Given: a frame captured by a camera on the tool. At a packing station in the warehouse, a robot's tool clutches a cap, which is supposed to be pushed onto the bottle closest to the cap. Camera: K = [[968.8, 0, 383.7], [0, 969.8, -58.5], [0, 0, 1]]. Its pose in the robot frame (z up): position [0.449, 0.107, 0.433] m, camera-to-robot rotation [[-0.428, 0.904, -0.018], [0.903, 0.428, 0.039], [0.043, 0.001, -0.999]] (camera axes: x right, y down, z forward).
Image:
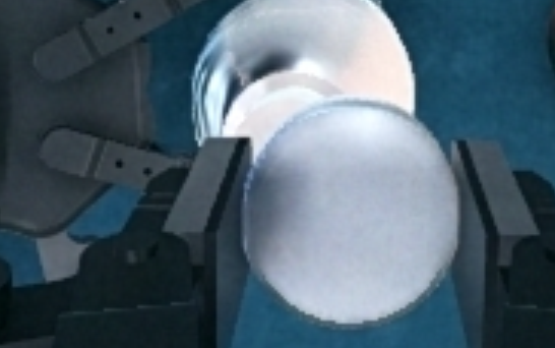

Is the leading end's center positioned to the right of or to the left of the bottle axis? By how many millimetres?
right, 12.7 mm

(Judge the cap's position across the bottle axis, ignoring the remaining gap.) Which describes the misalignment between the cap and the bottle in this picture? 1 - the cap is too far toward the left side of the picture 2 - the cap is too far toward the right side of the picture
2

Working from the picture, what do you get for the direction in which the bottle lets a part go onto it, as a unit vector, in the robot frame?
[0.00, 0.00, -1.00]

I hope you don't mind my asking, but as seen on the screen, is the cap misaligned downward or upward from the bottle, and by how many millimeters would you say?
Upward, 4.4 mm

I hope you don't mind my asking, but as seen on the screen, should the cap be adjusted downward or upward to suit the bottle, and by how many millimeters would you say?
Downward, 4.4 mm

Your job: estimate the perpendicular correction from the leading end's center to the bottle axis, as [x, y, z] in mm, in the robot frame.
[9.4, -9.5, 0.0]

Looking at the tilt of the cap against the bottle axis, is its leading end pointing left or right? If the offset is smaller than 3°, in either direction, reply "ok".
ok

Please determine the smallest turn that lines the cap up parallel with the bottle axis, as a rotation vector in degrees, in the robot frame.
[0, -1, 0]

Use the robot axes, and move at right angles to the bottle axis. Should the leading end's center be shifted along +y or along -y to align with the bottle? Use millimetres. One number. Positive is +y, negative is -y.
-9.5

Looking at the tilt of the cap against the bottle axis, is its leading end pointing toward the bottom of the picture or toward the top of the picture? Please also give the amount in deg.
up, 1°

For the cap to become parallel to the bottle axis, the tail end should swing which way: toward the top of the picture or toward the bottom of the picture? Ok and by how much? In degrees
up, 1°

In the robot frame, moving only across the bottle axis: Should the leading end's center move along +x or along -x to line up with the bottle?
+x
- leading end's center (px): (351, 190)
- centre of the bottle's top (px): (288, 159)
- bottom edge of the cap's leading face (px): (351, 288)
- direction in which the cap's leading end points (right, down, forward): [-0.03, -0.01, 1.00]
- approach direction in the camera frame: [-0.04, 0.00, 1.00]
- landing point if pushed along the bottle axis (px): (349, 137)
